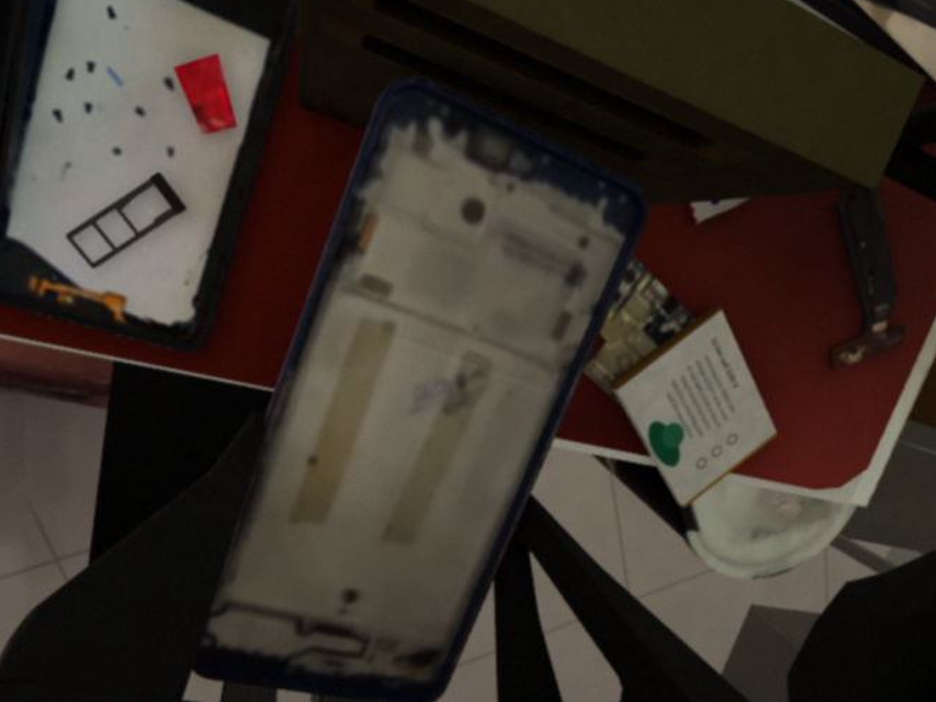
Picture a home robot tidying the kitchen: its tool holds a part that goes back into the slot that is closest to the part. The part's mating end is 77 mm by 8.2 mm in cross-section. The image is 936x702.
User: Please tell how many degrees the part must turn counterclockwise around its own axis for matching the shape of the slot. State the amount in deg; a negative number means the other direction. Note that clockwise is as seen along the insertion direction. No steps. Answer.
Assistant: 1
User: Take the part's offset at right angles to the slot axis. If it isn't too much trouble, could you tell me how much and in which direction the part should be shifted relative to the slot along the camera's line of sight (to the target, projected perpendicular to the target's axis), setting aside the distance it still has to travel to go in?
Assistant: 2.3 mm toward the camera
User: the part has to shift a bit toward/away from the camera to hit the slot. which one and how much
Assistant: toward, 2.3 mm
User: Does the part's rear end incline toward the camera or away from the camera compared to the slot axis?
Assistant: Toward
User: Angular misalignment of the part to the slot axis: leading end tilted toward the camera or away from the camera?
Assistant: Away
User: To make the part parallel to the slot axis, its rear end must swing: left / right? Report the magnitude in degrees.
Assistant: 3° right
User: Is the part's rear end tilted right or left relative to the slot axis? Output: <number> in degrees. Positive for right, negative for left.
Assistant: -3
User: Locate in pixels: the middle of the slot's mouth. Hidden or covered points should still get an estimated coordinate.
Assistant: [513, 104]
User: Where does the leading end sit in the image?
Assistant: [532, 135]
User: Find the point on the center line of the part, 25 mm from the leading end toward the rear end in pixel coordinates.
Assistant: [494, 230]
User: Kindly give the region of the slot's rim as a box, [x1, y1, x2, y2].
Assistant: [359, 32, 656, 162]
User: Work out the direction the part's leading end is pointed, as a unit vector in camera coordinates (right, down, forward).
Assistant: [0.36, -0.93, -0.12]
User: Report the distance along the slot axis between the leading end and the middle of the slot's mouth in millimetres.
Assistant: 4.9 mm
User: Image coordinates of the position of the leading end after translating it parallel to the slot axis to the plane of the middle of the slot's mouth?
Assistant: [538, 115]
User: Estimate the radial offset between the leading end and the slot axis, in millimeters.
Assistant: 7.1
